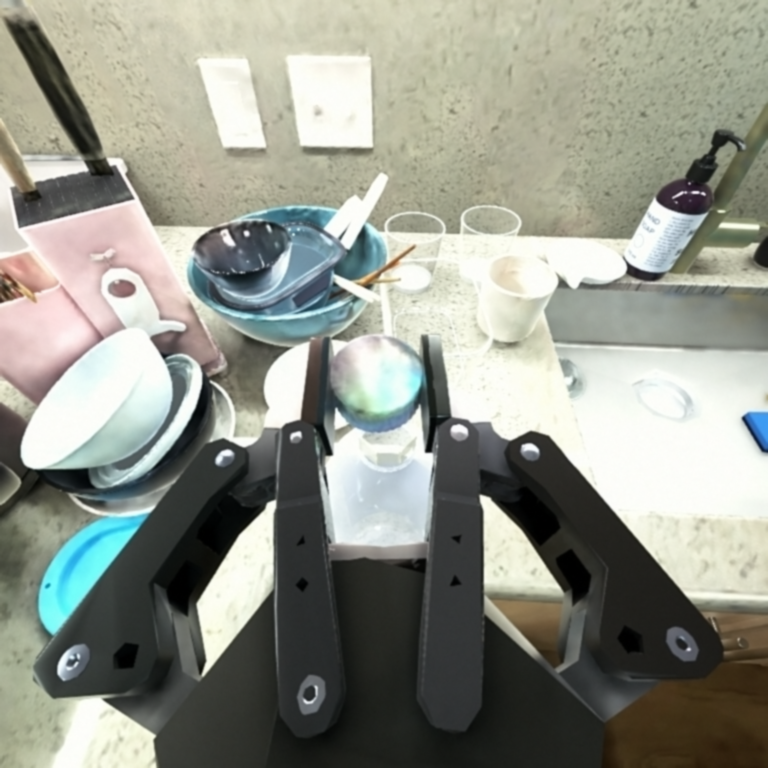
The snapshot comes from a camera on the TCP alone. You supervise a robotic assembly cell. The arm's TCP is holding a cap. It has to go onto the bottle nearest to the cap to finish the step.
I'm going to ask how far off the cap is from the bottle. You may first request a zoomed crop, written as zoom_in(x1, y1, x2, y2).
zoom_in(240, 330, 430, 520)
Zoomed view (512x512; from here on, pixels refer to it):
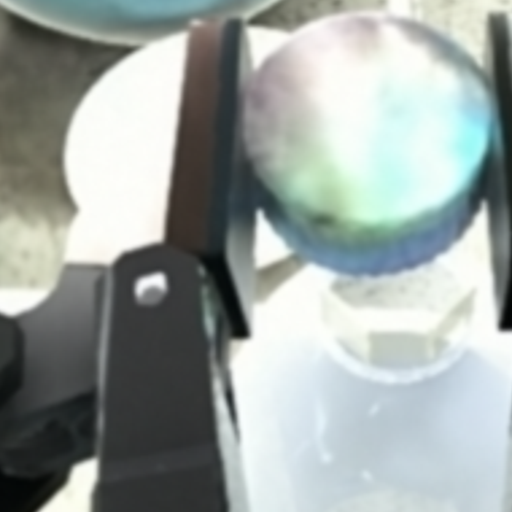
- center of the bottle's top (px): [396, 260]
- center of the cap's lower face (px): [370, 167]
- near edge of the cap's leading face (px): [369, 279]
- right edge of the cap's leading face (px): [490, 167]
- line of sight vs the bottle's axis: 32°
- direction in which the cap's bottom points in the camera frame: [-0.01, 0.50, 0.87]
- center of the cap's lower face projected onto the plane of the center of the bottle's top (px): [372, 291]

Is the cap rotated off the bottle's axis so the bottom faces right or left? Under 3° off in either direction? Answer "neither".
neither

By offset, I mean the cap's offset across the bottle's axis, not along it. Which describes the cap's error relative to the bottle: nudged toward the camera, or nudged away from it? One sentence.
It's nudged toward the camera.

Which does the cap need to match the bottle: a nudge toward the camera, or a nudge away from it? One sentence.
It needs a nudge away from the camera.

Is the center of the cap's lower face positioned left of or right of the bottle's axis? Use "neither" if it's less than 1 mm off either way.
left

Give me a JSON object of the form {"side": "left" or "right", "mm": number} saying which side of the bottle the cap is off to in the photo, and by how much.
{"side": "left", "mm": 4}

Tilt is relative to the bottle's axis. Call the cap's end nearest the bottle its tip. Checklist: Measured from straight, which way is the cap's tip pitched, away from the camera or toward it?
The tip is pitched 9° away from the camera.
